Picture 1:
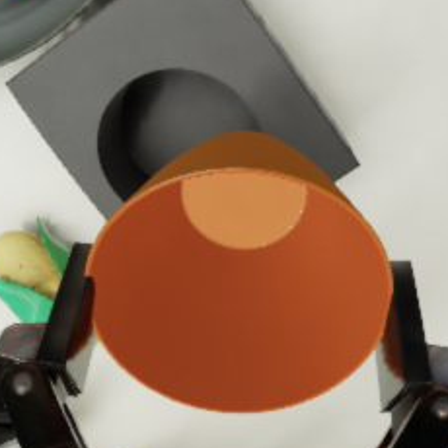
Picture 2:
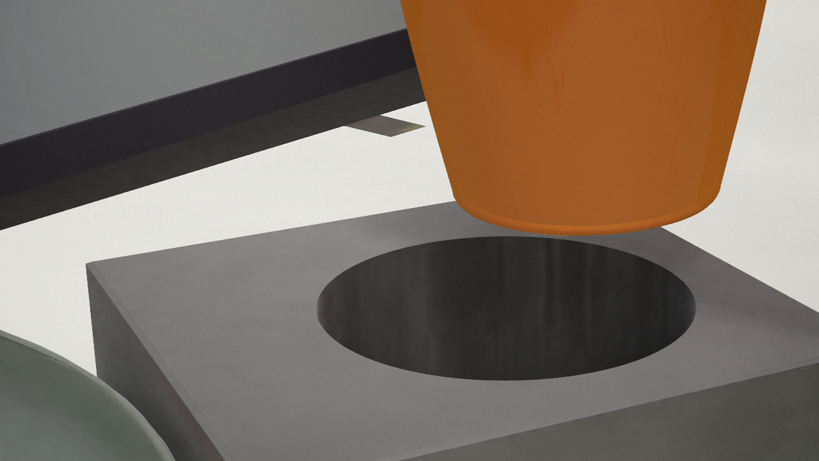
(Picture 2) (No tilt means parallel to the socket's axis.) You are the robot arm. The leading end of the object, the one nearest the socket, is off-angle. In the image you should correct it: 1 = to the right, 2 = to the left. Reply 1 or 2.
2
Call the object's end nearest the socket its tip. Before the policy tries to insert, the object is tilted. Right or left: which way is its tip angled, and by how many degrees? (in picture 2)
Right, 2 degrees
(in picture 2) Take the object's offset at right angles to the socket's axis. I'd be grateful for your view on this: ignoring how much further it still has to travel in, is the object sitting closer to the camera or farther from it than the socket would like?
farther
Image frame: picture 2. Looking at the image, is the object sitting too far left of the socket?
No
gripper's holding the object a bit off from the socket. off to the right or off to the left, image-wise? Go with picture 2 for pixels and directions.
to the right
